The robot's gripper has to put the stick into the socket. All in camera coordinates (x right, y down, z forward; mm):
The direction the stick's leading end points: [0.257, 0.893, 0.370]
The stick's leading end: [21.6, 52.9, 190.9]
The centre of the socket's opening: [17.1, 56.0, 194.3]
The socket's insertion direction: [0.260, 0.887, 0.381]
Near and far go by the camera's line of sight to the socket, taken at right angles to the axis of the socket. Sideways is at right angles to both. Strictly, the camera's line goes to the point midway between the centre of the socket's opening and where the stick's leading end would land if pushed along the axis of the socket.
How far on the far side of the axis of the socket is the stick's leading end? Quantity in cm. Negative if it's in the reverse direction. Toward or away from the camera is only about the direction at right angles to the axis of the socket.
-0.2

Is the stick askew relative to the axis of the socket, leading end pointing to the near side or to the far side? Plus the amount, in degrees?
1 degree to the near side

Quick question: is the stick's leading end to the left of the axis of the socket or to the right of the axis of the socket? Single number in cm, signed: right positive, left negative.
0.5
